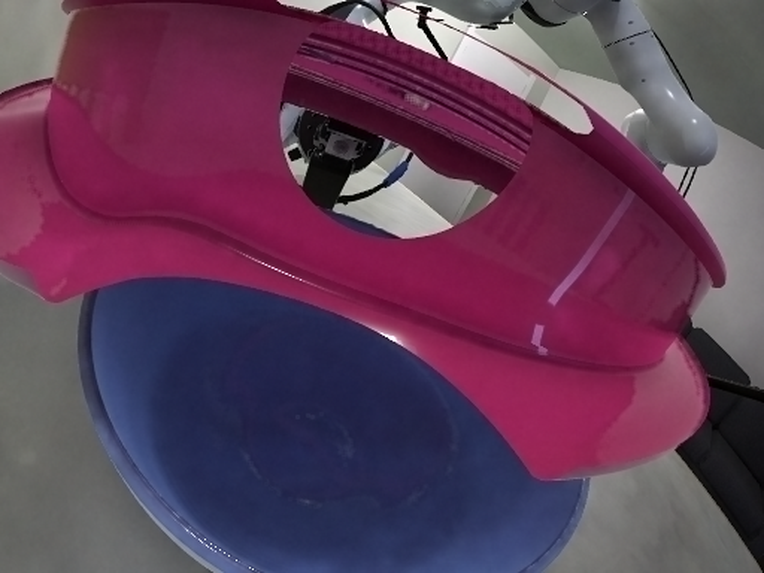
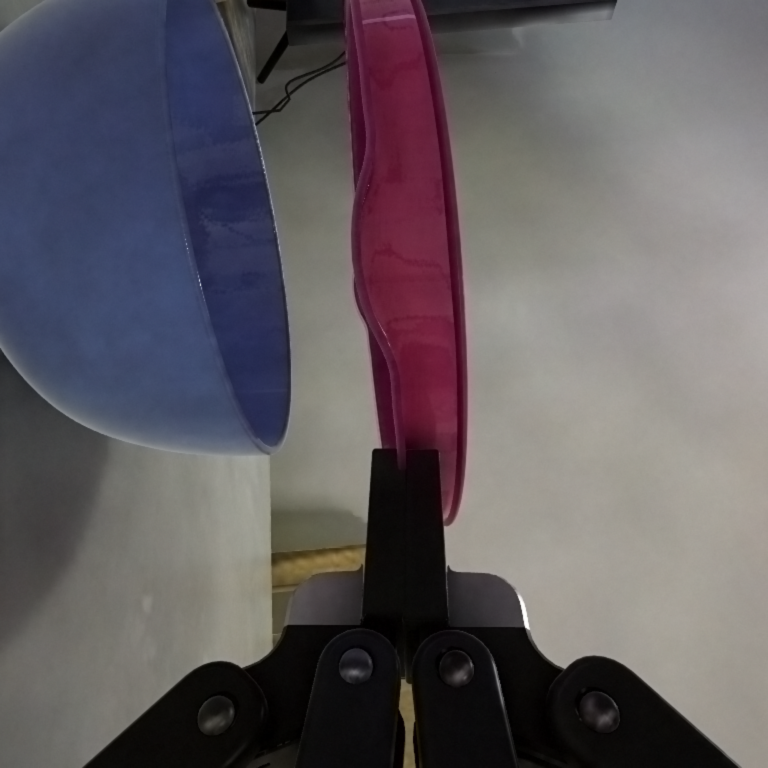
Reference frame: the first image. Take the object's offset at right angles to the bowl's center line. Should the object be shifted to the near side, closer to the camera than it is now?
Yes
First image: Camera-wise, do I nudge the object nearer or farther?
nearer
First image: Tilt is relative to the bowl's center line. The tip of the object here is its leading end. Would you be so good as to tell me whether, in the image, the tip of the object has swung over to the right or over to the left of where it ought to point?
It has swung 2° over to the right.
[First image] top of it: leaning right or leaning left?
left
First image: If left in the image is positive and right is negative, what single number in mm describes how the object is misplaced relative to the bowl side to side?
+19 mm
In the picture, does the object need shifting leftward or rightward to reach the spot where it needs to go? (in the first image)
It needs shifting rightward.
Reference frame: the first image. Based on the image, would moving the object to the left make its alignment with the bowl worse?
Yes
